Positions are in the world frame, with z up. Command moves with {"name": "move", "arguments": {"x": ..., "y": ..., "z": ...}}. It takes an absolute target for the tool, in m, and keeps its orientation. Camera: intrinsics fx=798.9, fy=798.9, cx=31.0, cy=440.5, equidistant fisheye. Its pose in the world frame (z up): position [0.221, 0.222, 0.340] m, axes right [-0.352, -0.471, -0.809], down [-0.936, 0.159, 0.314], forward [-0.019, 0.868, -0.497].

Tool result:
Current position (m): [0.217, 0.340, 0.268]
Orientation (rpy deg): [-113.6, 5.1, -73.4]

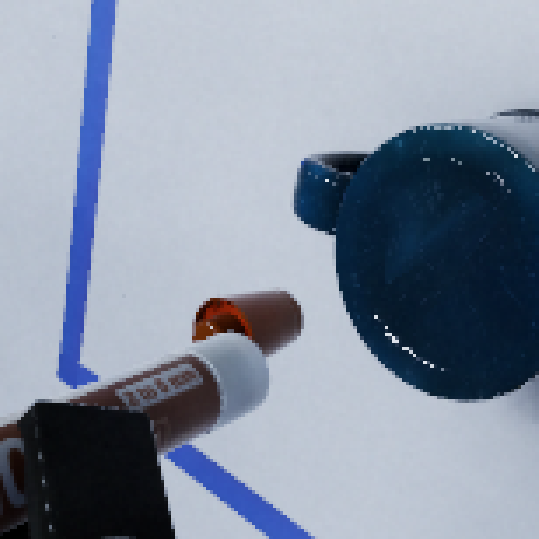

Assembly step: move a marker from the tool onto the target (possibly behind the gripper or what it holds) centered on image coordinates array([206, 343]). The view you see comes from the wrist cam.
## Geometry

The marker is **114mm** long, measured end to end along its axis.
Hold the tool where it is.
{"name": "move", "arguments": {"x": 0.217, "y": 0.340, "z": 0.268}}
